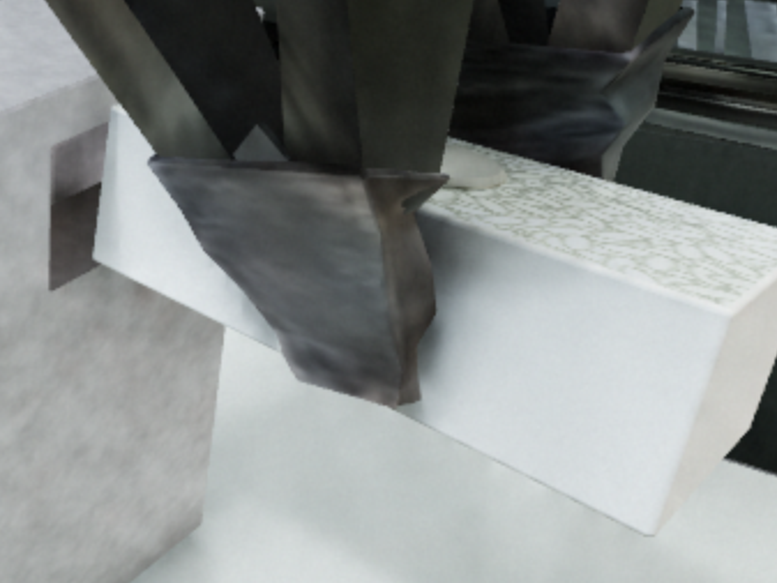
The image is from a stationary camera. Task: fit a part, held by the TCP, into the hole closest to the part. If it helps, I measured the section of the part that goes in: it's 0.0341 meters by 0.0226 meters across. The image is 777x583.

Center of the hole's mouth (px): (137, 179)
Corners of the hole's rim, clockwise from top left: (50, 146), (222, 72), (208, 206), (49, 293)
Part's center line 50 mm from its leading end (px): (527, 294)
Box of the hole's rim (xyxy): [49, 72, 222, 293]
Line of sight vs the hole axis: 55°
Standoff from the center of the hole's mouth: 1.3 mm
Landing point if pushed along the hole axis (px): (171, 164)
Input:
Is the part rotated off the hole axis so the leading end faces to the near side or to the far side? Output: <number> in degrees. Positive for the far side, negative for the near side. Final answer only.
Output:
3
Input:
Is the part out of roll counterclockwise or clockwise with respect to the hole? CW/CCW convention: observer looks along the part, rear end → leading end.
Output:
Clockwise
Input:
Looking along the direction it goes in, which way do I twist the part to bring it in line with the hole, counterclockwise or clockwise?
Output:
Twist it 12° counterclockwise.
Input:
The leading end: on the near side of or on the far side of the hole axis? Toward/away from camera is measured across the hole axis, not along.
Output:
Far side
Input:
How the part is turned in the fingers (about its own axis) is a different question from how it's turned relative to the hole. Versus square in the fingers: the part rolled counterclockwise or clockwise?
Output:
Clockwise
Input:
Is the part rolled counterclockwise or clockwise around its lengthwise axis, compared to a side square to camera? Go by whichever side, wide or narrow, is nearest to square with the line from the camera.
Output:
Counterclockwise
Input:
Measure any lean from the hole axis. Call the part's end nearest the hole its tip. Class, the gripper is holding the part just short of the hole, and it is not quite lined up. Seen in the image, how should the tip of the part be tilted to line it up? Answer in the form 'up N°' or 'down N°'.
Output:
up 4°
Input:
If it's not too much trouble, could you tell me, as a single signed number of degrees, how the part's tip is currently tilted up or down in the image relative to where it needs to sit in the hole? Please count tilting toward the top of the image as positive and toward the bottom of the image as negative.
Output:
-4°
